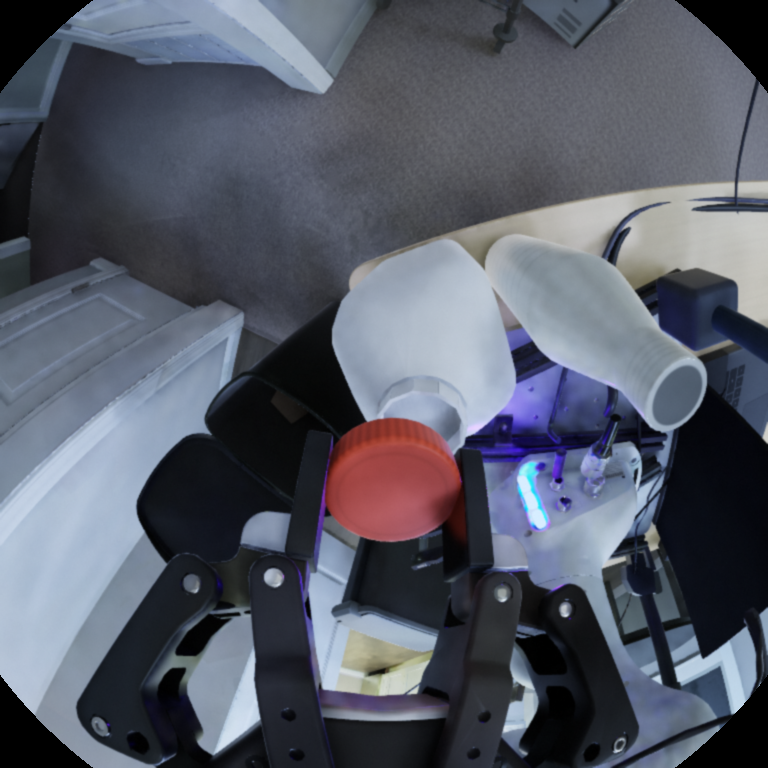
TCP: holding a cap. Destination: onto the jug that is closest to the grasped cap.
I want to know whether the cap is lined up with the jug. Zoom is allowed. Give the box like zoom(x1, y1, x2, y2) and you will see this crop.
zoom(280, 340, 500, 560)
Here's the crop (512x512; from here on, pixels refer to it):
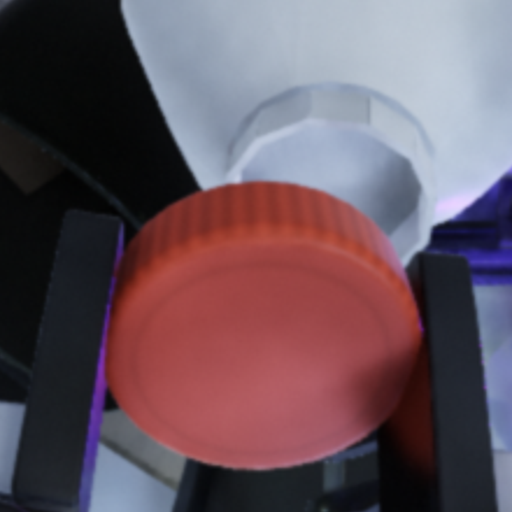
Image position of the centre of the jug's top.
(329, 213)
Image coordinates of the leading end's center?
(258, 305)
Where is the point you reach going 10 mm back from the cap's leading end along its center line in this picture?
(261, 353)
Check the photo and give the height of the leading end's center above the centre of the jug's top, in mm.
23
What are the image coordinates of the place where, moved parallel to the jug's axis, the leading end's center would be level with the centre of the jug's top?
(276, 207)
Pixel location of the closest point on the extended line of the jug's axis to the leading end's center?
(320, 312)
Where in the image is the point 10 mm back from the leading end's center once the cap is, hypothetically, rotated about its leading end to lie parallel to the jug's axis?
(248, 359)
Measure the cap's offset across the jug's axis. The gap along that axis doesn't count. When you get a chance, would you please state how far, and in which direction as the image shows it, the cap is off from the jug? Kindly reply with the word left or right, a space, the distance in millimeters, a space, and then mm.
left 8 mm
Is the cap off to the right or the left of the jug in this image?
The left
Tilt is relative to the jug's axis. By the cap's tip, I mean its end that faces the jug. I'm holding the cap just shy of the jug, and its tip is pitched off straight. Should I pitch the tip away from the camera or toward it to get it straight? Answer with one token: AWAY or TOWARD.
TOWARD
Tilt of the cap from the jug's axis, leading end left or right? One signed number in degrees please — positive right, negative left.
-9
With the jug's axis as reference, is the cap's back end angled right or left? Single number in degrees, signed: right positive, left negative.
9
